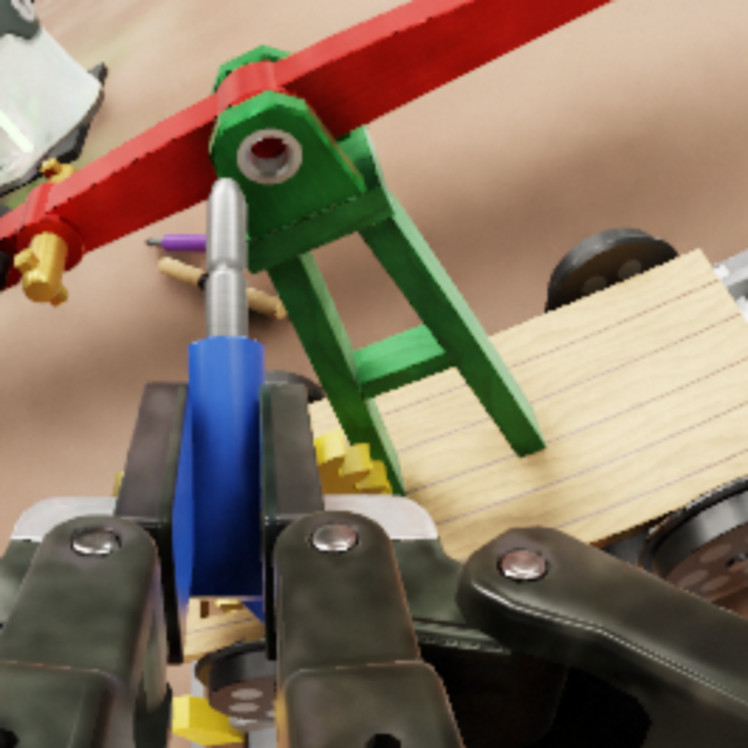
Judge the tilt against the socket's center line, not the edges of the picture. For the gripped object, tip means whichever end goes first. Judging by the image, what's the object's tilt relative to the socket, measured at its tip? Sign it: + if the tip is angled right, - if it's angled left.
2°
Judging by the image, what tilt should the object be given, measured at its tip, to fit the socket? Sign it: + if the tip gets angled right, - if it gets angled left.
-2°
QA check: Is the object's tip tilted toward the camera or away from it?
The tip is tilted 23° toward the camera.
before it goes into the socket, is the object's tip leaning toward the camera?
yes
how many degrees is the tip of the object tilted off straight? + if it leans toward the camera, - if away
+23°
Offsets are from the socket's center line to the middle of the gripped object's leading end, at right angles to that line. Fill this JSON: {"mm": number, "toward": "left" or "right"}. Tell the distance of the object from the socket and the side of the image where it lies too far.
{"mm": 8, "toward": "left"}
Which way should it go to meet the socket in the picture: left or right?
Right
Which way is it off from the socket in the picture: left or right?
Left
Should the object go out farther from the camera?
No
